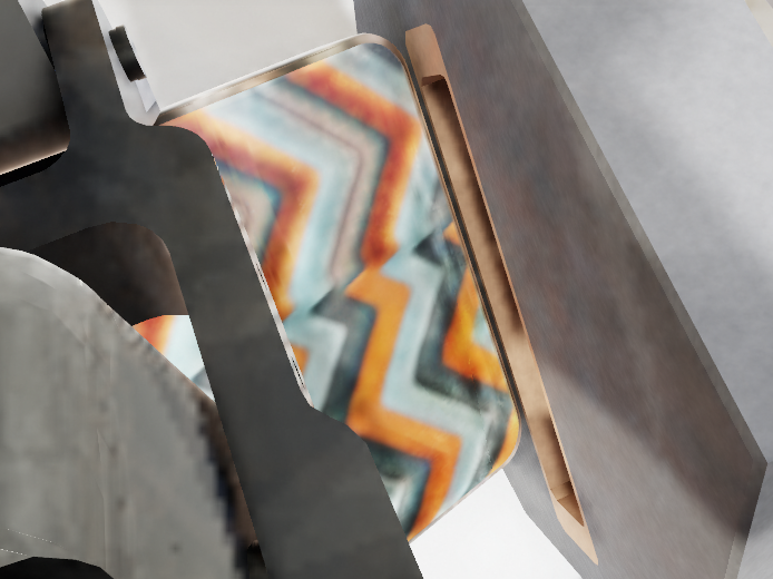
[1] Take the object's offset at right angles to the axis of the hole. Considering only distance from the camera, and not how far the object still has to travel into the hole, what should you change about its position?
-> Move it closer to the camera
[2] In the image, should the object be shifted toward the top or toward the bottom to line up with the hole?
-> Toward the bottom
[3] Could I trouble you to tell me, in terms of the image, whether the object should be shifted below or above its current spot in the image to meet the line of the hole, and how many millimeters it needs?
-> Below, 14 mm
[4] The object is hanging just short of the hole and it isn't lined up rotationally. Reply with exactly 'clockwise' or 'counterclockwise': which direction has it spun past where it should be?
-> clockwise
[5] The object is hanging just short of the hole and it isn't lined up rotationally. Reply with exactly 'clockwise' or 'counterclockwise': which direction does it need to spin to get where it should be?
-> counterclockwise
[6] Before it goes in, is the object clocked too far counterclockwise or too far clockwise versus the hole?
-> clockwise
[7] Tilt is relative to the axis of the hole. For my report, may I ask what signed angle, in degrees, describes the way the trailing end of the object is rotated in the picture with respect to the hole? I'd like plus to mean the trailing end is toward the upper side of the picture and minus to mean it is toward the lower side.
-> -9°
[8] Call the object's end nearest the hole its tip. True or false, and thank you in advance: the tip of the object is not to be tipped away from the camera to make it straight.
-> True
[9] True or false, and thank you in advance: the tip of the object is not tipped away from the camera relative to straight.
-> False
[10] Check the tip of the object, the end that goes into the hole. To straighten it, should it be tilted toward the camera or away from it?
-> Toward the camera
